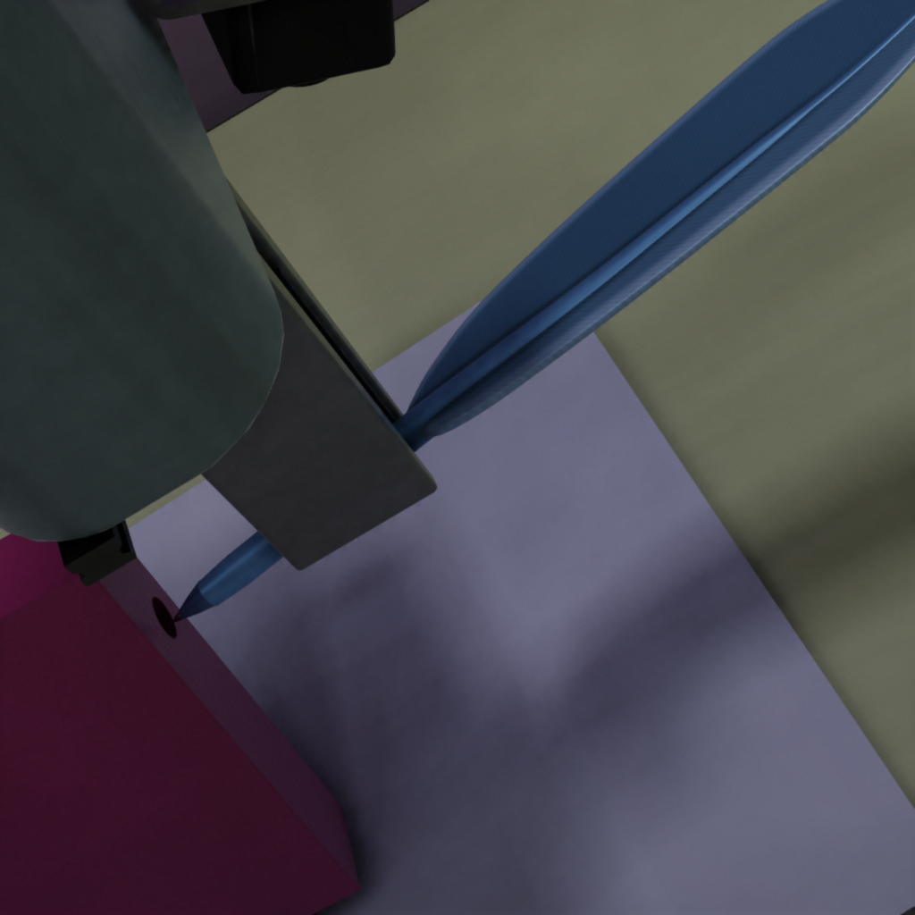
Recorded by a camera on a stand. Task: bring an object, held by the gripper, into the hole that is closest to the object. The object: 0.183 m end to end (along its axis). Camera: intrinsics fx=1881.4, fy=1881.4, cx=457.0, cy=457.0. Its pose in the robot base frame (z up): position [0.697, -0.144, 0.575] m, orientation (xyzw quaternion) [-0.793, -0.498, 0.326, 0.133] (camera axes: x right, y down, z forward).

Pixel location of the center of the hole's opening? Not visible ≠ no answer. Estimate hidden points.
(164, 617)
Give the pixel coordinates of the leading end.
(173, 621)
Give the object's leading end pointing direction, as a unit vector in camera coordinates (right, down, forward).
[-0.76, 0.61, 0.22]
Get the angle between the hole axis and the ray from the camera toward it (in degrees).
73
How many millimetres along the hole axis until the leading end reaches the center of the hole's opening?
2.6 mm
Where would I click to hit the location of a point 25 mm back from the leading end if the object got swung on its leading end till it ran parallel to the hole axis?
(288, 560)
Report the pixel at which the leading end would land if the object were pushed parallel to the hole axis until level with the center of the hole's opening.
(162, 627)
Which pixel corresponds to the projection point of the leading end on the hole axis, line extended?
(175, 611)
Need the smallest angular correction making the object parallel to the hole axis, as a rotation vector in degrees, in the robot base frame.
[-12, 0, -4]
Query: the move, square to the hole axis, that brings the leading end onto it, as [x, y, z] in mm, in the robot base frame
[-4.1, 0.0, -2.5]
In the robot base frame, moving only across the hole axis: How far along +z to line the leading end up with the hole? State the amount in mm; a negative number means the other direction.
-2.5
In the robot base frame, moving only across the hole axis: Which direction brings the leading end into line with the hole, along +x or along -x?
-x
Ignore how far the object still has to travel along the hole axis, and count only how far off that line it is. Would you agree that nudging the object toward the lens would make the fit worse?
Yes
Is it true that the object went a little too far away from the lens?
No
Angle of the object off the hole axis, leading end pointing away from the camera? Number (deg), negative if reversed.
7
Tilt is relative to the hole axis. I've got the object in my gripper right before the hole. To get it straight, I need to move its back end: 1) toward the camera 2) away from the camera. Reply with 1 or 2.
2
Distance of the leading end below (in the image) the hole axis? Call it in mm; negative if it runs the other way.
1.5
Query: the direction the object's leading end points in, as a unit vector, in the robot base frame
[0.06, -0.98, -0.20]
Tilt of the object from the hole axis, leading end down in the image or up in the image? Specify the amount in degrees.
10° down
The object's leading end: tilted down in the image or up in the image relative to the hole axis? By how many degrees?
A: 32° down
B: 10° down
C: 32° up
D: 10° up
B
